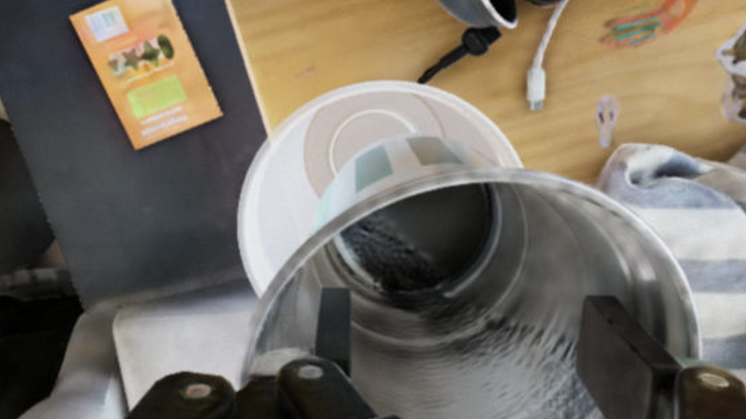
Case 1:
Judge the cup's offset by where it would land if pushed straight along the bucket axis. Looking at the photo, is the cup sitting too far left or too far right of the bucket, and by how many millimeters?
Too far right, 10.2 mm

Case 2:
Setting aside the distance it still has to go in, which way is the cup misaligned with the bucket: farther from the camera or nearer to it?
Nearer

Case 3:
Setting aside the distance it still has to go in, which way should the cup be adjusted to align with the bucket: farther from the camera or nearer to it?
Farther

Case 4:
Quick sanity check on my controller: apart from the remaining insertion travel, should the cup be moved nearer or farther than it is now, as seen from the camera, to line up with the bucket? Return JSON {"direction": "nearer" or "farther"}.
{"direction": "farther"}
